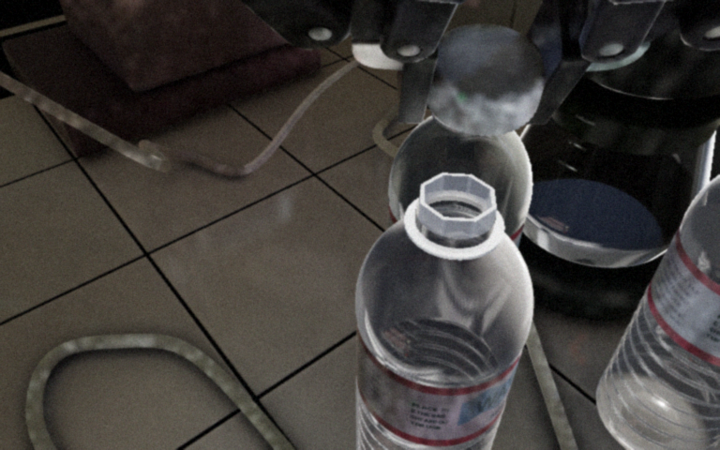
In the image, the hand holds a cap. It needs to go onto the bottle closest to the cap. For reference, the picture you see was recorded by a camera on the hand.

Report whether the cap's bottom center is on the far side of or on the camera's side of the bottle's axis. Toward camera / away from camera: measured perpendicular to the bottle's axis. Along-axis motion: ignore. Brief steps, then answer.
Bottom at [480, 93], bottle at [457, 195]
Gap along the axis ≈ 36.5 mm
Pushed straight on, it lands at [462, 200]
Its miss has a component of 4.0 px towards the camera
Scale that way ≈ 2.08 px/mm
Offset = 4.0 / 2.08 = 1.9 mm
Final answer: camera's side

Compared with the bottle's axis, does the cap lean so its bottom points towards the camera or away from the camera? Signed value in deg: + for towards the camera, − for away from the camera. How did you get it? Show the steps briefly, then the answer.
Bottom at [480, 93]
10 mm back along its center line: [487, 63]
If it were straight, that would be at [485, 57]
The difference has a component of 4.5 px towards the camera
At about 1.86 px/mm, that's 4.5 / 1.86 = 2.4 mm
Its top leans asin(2.4 / 10) = 14° that way, so its bottom points away from the camera
Final answer: -14

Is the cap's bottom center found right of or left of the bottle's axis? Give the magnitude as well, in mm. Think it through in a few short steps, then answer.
Bottom at [480, 93], bottle at [457, 195]
Gap along the axis ≈ 36.5 mm
Pushed straight on, it lands at [462, 200]
Its miss has a component of 5.8 px right
Scale that way ≈ 3.32 px/mm
Offset = 5.8 / 3.32 = 1.7 mm
Final answer: right, 1.7 mm

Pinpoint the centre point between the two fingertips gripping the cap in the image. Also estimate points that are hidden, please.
[469, 91]

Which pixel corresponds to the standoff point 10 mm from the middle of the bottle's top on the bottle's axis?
[461, 169]

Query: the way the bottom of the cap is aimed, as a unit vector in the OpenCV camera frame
[0.00, 0.54, 0.84]

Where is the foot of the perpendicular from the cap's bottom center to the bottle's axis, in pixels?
[473, 89]
